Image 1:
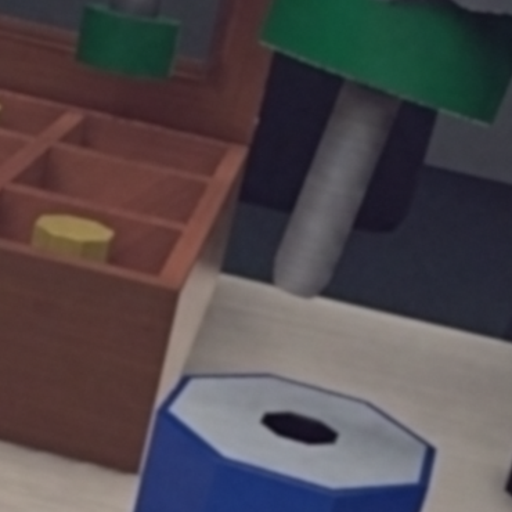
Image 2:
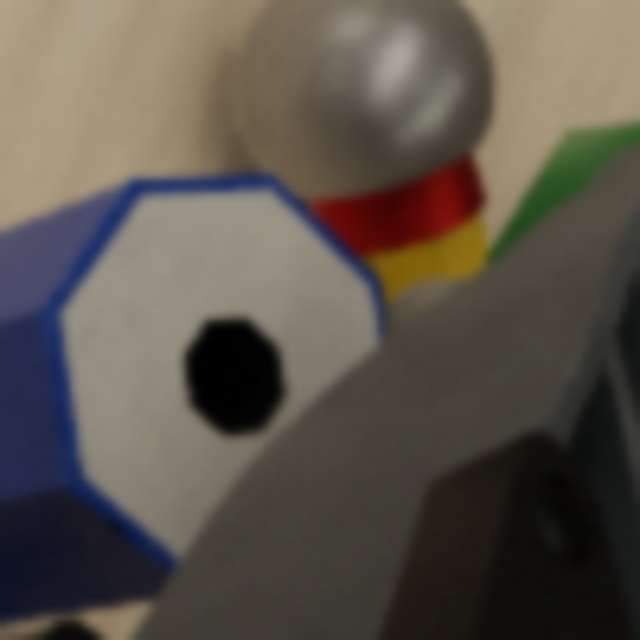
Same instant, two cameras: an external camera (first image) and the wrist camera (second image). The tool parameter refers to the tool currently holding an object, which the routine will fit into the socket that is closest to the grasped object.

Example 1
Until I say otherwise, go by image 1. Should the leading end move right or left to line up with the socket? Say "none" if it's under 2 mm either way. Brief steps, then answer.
Leading end at (293, 291), socket at (299, 428)
Gap along the axis ≈ 16.6 mm
Pushed straight in, it lands at (263, 407)
Its miss has a component of 40.3 px left
Scale that way ≈ 7.53 px/mm
Offset = 40.3 / 7.53 = 5.4 mm
Answer: right
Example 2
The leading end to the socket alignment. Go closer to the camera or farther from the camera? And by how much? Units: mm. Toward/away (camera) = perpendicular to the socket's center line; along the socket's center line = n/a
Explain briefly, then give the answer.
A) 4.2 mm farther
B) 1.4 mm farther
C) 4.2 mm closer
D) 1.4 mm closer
Image 1: leading end at (293, 291), socket at (299, 428)
Image 2: leading end at (407, 324), socket at (235, 376)
Let g be the gap along the axis, d the offset away from image 1's camera, and s the offset to the right in image 1
s ≈ -5.4 mm
In image 1 it looks 17.0 mm out along the axis: 0.93 g + 0.36 d + 0.01 s = 17.0
In image 2 it looks -0.5 mm across the axis (down is positive): 0.74 d + 0.67 s = -0.5
Solving: g = 16.7 mm, d = 4.2 mm
Answer: C
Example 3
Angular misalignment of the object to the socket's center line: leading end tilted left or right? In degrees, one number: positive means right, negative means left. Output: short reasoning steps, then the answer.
Leading end at (293, 291)
30 mm back along its center line: (382, 67)
If it were straight, that would be at (353, 61)
The difference has a component of 29.0 px right
At about 8.17 px/mm, that's 29.0 / 8.17 = 3.5 mm
Its rear end leans asin(3.5 / 30) = 7° that way, so its leading end points left
Answer: -7
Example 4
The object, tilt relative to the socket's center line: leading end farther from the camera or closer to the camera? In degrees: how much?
closer, 6°
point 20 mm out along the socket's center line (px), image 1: (338, 285)
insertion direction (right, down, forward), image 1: [-0.19, 0.89, 0.41]
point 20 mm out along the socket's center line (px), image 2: (372, 340)
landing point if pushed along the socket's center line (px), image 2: (294, 354)
